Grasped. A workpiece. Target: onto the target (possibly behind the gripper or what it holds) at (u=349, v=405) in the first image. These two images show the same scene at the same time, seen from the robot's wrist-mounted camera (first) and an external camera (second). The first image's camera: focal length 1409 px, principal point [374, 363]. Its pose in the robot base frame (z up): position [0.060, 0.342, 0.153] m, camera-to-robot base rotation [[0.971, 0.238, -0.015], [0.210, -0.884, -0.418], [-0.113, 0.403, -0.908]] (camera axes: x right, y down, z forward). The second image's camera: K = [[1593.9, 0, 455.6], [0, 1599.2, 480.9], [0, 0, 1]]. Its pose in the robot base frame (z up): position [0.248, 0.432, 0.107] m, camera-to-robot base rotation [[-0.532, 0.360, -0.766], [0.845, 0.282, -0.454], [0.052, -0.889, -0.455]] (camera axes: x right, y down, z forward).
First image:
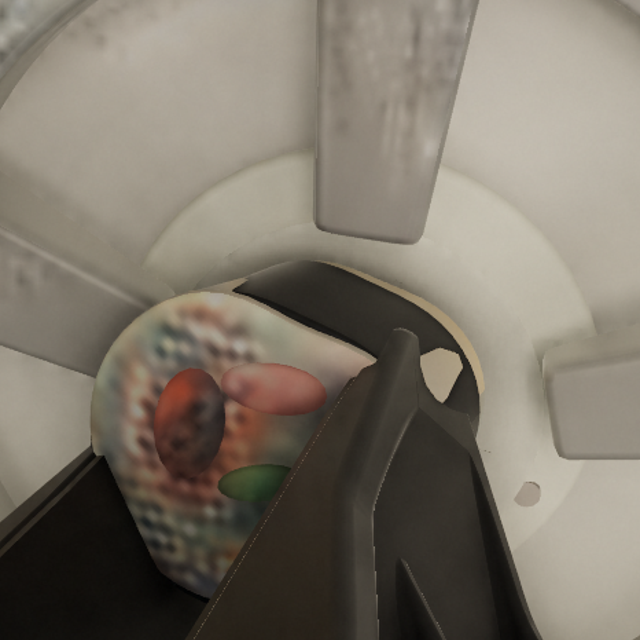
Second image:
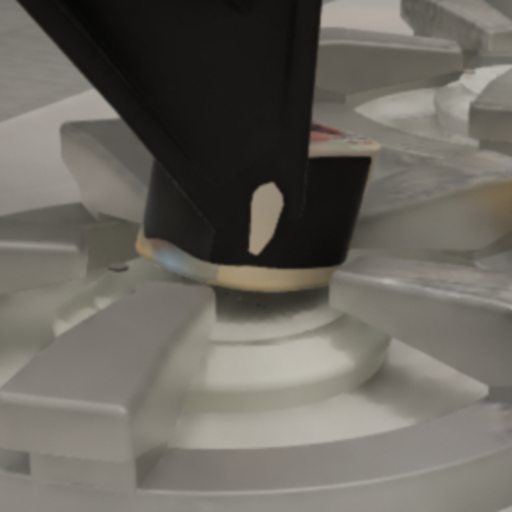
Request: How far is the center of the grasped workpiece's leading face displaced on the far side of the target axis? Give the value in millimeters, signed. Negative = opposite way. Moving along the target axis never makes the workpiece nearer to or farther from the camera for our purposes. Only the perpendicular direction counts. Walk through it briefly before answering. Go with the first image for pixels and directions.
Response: The first image: leading end at [345, 404], target at [349, 405]
The second image: leading end at [236, 268], target at [225, 289]
Let g be the gap along the axis, d the offset away from the first image's camera, and s the offset to the right in the first image
s ≈ -0.4 mm
In the first image it looks 0.0 mm out along the axis: 0.45 g + 0.89 d = 0.0
In the second image it looks 3.4 mm out along the axis: 0.94 g + 0.24 d - 0.25 s = 3.4
Solving: g = 4.0 mm, d = -2.0 mm
Answer: -2.0

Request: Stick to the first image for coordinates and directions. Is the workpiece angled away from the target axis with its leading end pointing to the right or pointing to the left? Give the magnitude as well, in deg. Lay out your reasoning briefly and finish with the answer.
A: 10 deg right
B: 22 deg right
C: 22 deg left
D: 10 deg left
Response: Leading end at [345, 404]
20 mm back along its center line: [284, 481]
If it were straight, that would be at [317, 495]
The difference has a component of 36.3 px to the left
At about 10.55 px/mm, that's 36.3 / 10.55 = 3.4 mm
Its tail end leans asin(3.4 / 20) = 10° that way, so its leading end points to the right
Answer: A

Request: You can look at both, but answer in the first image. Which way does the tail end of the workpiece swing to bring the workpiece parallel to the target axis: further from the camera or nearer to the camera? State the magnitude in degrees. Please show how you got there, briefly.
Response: Leading end at [345, 404]
20 mm back along its center line: [284, 481]
If it were straight, that would be at [317, 495]
The difference has a component of 2.1 px nearer to the camera
At about 9.16 px/mm, that's 2.1 / 9.16 = 0.2 mm
Its tail end leans asin(0.2 / 20) = 1° that way, so its leading end points further from the camera
Answer: Further, 1 deg

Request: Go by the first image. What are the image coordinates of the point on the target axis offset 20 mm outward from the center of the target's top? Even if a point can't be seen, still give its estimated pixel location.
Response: [322, 493]

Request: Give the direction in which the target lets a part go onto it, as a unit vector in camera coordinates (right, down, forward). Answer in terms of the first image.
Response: [0.11, -0.40, 0.91]

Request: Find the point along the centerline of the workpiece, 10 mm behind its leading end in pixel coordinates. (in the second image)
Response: [243, 207]

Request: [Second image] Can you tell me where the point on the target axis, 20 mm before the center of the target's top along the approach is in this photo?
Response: [224, 169]

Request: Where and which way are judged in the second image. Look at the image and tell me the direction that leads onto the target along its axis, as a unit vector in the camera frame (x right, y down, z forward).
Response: [-0.05, 0.89, 0.45]

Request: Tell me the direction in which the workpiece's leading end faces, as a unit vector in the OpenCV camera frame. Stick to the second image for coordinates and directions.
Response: [-0.16, 0.93, 0.33]

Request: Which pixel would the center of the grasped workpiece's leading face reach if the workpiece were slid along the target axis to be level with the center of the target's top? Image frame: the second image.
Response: [236, 291]

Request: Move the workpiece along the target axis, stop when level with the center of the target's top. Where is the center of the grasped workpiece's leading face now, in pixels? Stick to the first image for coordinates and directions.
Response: [350, 388]

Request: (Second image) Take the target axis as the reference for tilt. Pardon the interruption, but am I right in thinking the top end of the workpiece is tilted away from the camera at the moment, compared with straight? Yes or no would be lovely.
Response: Yes

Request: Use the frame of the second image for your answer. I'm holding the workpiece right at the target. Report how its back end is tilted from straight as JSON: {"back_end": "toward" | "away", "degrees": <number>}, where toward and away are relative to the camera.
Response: {"back_end": "away", "degrees": 7}

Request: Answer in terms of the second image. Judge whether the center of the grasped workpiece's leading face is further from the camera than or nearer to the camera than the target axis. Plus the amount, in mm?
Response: Nearer, 1.1 mm

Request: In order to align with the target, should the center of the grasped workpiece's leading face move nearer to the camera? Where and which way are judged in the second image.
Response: No
